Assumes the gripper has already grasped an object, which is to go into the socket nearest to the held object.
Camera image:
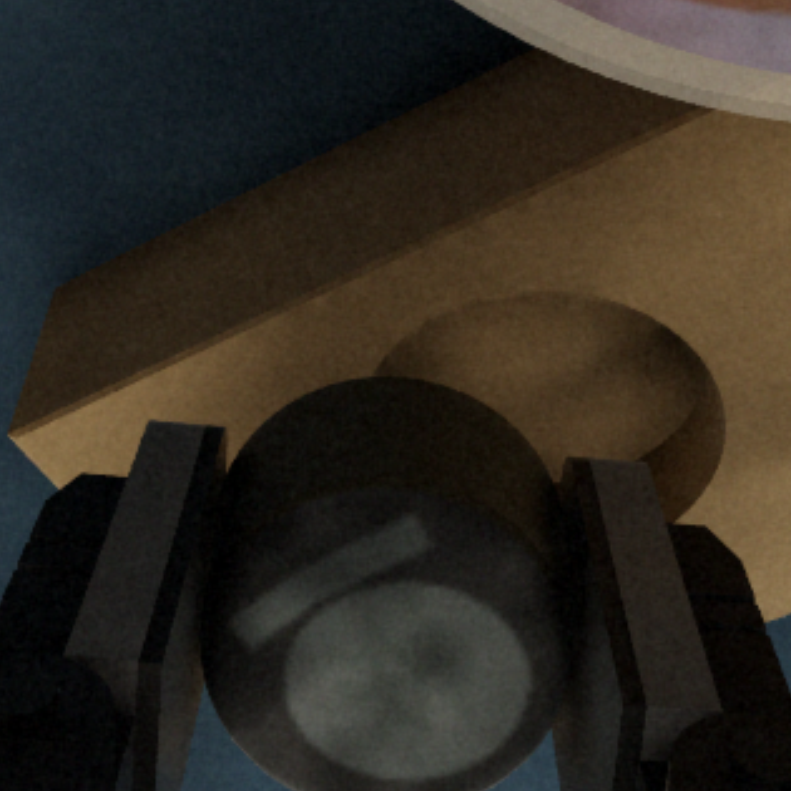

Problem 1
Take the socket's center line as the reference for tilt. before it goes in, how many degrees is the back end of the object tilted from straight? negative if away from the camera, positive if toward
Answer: +17°

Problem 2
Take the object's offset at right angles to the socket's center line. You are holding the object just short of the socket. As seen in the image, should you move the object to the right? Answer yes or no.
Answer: Yes

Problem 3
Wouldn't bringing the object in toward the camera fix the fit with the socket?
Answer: No
